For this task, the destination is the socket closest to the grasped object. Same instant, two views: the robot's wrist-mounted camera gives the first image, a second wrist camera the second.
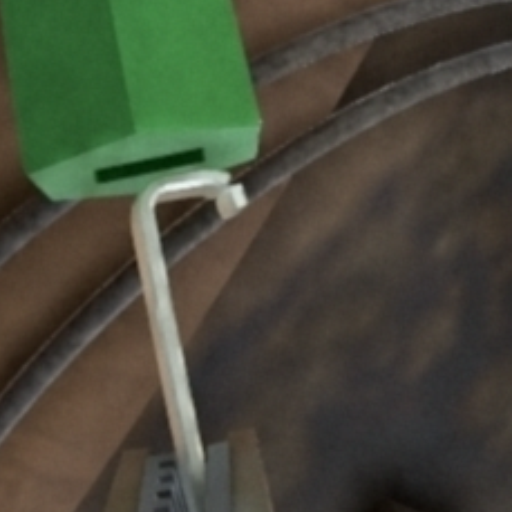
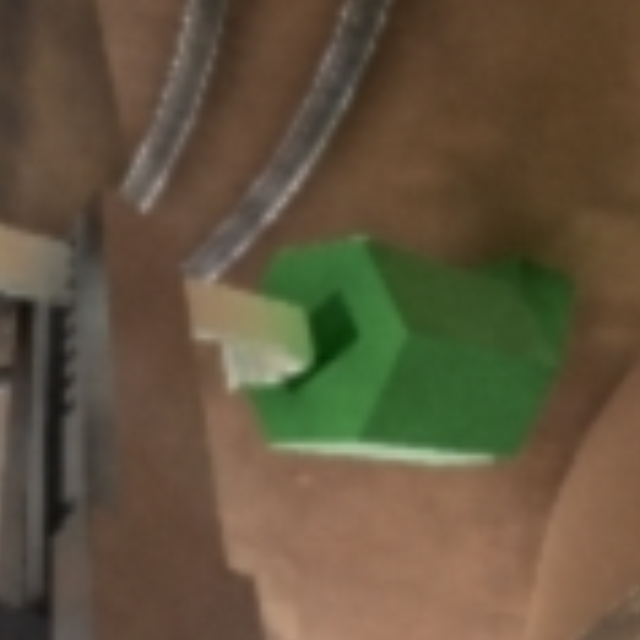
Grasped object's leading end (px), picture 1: (180, 177)
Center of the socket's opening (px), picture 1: (148, 166)
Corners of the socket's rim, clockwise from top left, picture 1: (87, 171), (204, 146), (205, 162), (96, 184)
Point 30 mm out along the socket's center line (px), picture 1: (192, 380)
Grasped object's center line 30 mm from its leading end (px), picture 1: (225, 391)
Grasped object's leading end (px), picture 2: (286, 352)
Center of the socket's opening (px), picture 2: (314, 342)
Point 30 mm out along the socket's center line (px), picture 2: (174, 312)
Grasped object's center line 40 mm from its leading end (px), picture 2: (87, 307)
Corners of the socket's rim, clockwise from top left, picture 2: (270, 347), (339, 288), (361, 337), (290, 395)
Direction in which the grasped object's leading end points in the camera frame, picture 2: [0.70, 0.26, 0.66]
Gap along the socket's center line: 0.0023 m
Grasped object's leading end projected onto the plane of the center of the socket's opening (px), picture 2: (295, 354)
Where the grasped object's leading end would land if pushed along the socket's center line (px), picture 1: (177, 161)
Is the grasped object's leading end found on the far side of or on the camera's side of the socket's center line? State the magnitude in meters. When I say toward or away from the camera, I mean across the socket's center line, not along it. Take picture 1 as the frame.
Far side, 0.0004 m
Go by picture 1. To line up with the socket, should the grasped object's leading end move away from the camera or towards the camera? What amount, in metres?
Towards, 0.0004 m
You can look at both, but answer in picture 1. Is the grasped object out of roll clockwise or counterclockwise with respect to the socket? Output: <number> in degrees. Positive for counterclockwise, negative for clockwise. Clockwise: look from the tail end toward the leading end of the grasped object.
-11.8
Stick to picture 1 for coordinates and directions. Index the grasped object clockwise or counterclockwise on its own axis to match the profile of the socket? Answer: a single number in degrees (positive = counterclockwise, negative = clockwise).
11.8
